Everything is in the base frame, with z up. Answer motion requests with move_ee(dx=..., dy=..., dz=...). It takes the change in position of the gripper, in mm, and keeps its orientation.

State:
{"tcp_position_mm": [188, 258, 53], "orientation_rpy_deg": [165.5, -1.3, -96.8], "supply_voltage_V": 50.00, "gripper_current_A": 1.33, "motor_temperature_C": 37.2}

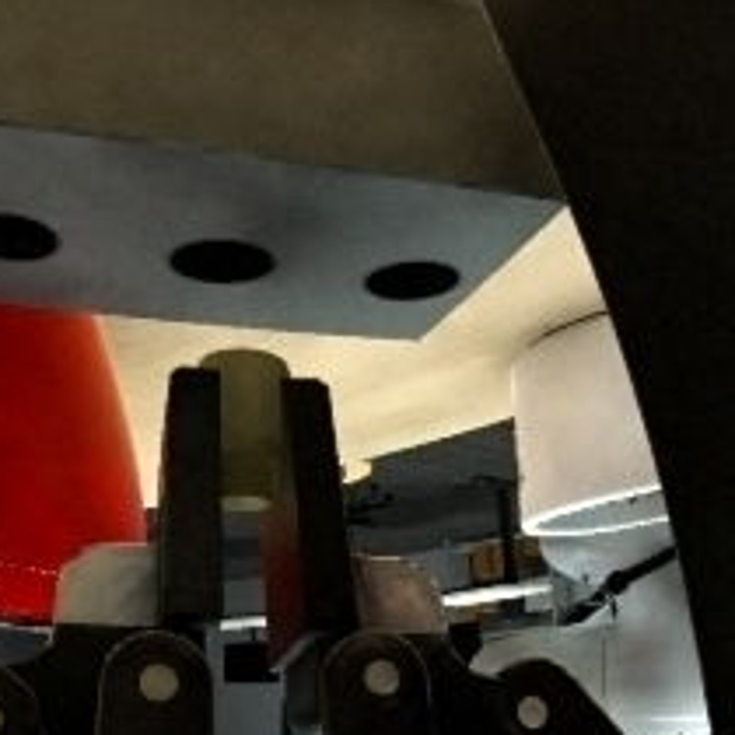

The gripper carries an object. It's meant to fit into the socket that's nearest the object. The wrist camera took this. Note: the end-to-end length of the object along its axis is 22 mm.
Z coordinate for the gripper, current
53
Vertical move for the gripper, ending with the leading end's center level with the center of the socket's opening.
move_ee(dx=0, dy=0, dz=-13)
